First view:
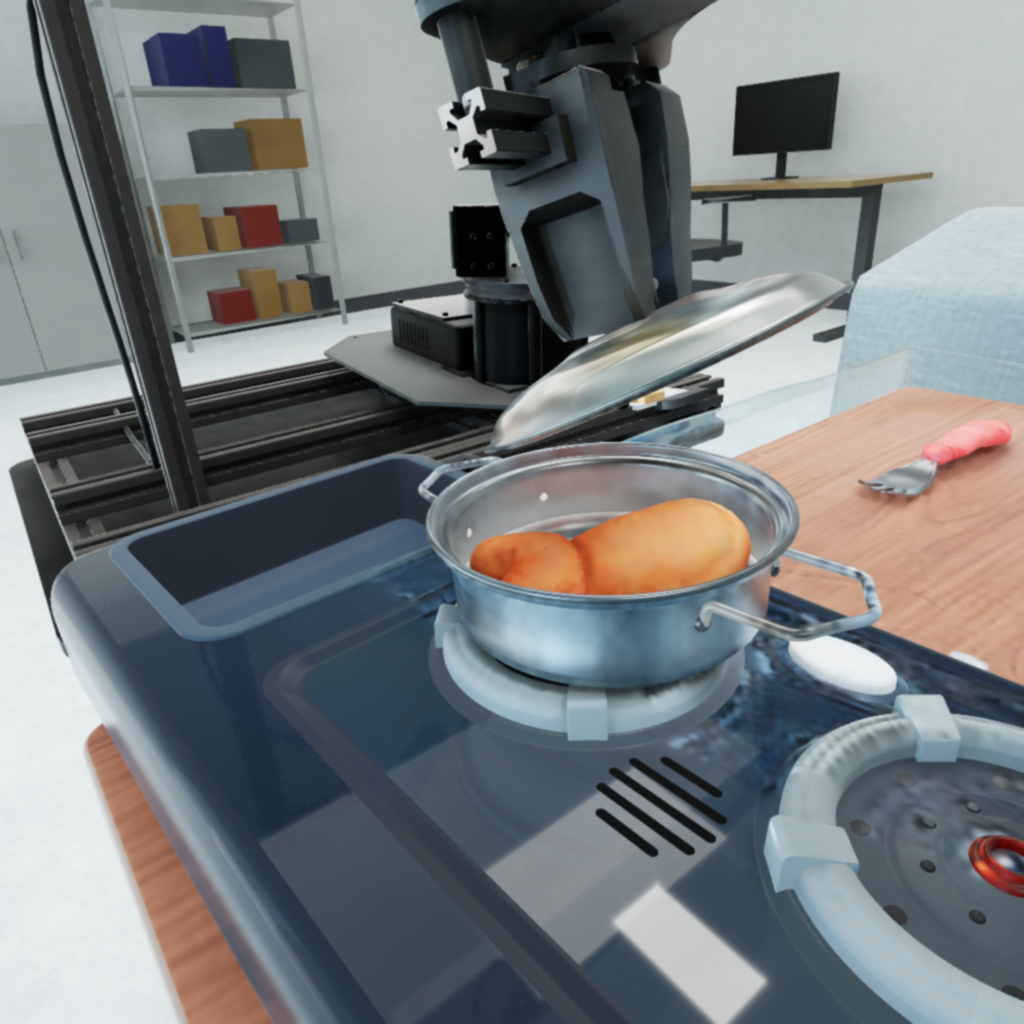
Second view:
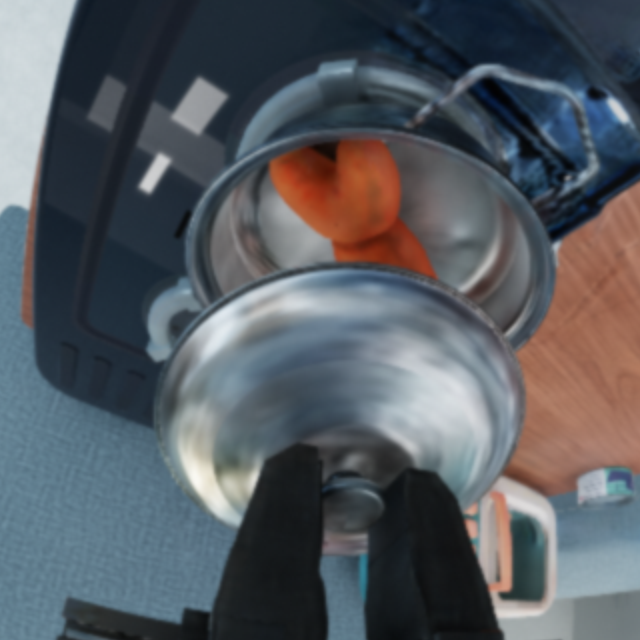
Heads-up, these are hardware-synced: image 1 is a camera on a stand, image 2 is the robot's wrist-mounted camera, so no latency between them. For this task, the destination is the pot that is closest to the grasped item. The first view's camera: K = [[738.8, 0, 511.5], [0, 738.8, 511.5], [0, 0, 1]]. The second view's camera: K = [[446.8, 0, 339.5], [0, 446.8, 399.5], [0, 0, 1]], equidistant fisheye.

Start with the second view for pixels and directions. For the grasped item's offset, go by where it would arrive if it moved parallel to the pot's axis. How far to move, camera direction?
13.7 mm toward the camera.
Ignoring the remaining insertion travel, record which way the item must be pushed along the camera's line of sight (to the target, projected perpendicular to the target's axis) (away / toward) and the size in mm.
Toward, 13.7 mm
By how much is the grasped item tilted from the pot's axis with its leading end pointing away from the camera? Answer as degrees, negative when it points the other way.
+25
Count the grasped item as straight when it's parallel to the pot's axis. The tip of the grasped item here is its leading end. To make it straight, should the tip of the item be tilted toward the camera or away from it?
The tip should be tilted 25° toward the camera.
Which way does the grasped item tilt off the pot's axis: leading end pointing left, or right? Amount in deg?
left, 8°
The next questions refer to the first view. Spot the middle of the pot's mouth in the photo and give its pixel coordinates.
[606, 504]
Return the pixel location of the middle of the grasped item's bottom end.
[658, 377]
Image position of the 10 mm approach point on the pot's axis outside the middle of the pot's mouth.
[605, 471]
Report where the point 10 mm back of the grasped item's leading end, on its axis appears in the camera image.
[643, 340]
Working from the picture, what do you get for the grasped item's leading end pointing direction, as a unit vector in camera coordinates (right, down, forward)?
[0.42, 0.90, 0.14]
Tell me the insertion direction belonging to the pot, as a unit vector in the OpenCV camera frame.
[0.06, 0.91, 0.42]
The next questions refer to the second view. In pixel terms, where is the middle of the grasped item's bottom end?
[343, 440]
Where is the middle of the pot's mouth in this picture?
[366, 295]
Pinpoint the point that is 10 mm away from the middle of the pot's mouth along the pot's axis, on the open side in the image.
[363, 324]
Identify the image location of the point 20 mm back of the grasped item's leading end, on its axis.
[347, 501]
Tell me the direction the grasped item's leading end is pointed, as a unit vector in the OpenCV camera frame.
[-0.05, -0.60, 0.80]
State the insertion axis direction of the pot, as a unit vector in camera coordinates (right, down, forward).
[0.12, -0.87, 0.47]
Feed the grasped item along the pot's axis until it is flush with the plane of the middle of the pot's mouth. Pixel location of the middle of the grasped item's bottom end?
[357, 326]
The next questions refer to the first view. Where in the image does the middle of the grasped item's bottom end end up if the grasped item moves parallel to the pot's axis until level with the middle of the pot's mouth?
[655, 510]
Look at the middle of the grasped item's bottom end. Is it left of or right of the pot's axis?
right
